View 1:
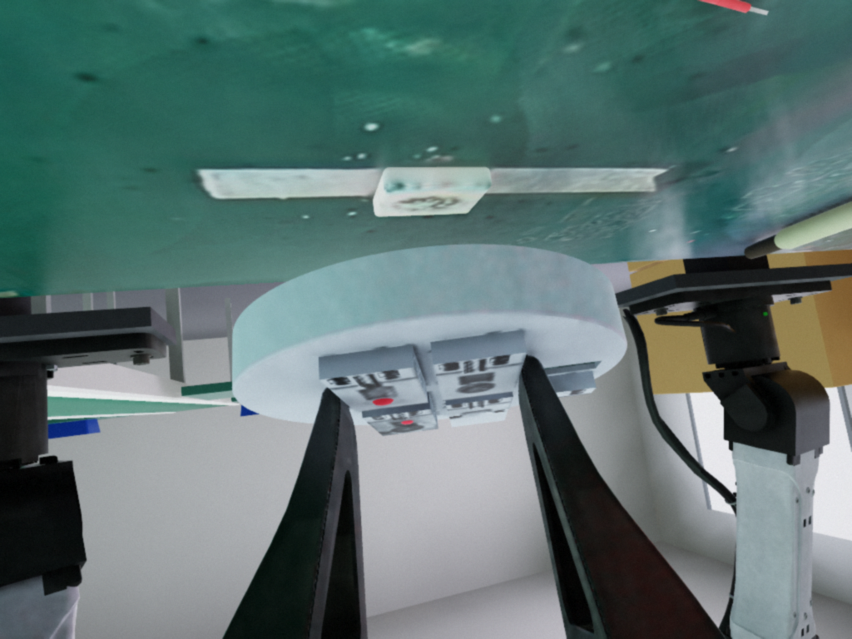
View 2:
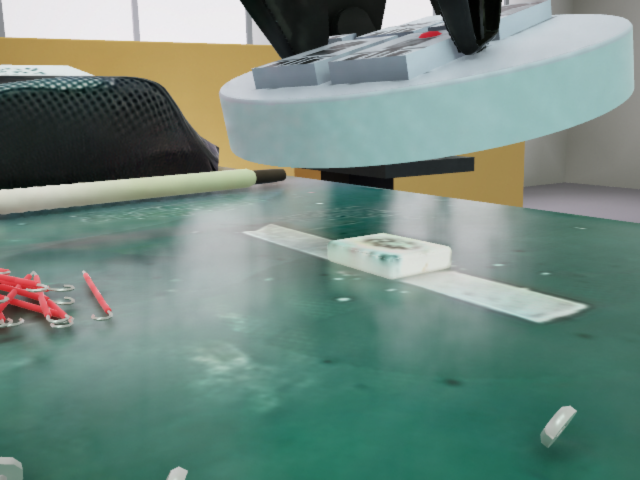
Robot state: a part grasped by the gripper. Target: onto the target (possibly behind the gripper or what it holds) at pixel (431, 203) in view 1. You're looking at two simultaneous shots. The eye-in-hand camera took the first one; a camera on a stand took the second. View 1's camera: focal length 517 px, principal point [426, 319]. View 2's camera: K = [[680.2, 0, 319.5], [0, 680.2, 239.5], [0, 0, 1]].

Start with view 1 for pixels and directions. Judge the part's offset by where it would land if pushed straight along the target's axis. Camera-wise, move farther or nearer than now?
Nearer
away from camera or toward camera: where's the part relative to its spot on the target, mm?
away from camera, 7.6 mm
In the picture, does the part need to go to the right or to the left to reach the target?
It needs to go to the right.
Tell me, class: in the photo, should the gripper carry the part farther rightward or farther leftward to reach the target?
It should carry it farther rightward.
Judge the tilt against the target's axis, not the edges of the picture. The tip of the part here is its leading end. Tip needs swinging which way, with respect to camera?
Toward the camera.
